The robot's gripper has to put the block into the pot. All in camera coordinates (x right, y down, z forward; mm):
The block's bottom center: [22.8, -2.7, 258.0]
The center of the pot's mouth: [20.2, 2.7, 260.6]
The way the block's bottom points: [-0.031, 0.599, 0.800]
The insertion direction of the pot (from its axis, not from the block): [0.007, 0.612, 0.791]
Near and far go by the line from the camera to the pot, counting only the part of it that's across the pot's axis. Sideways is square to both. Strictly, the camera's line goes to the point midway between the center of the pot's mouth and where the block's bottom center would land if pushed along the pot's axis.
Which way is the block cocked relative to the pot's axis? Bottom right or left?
left

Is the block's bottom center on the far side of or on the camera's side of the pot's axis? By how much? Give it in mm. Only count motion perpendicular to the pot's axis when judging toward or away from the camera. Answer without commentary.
far side, 3 mm

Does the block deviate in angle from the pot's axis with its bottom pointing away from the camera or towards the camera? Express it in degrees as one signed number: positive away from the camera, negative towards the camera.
0.6

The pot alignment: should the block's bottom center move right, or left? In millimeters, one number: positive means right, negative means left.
-2
